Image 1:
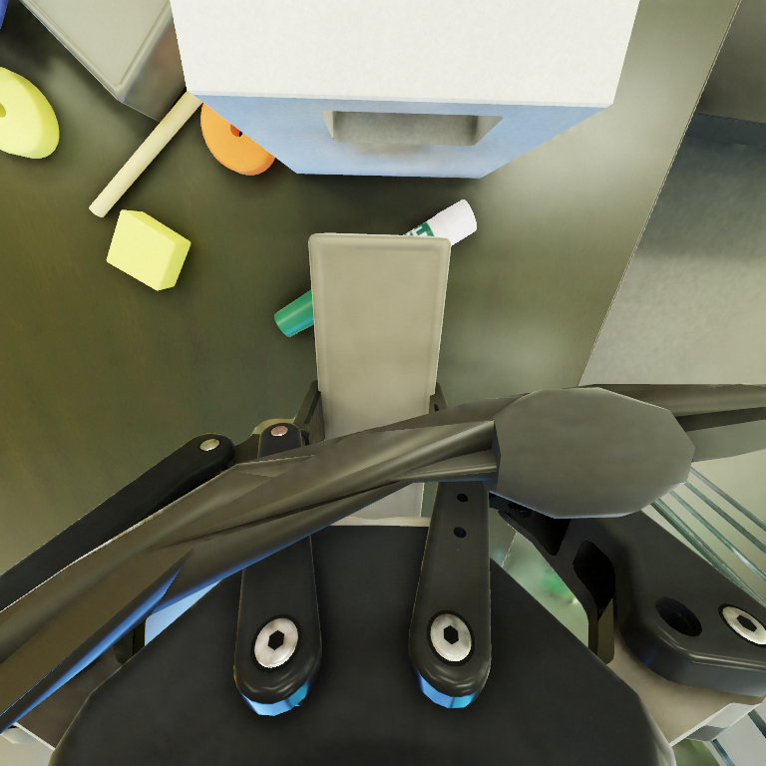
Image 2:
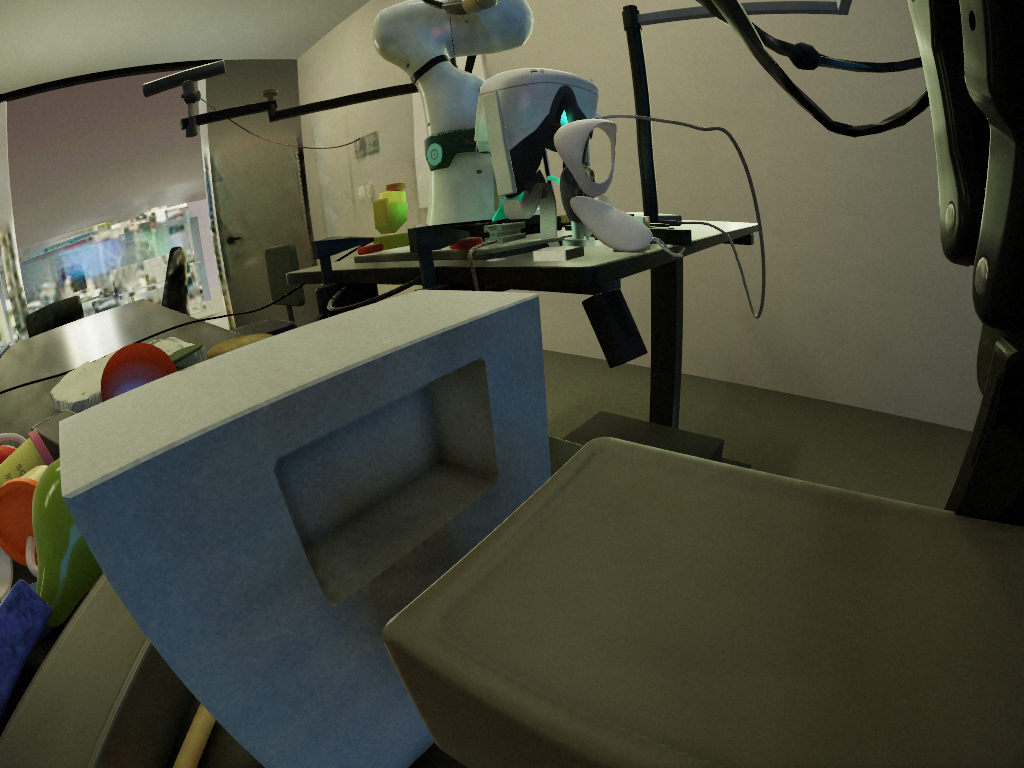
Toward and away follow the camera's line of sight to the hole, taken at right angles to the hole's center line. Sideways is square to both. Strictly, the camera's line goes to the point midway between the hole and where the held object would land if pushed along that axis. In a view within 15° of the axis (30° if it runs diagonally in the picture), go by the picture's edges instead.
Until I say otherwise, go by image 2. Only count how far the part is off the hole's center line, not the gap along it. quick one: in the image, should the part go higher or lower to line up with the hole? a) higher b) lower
a
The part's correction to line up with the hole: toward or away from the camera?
Away
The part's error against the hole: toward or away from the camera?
Toward
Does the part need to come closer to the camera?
No.
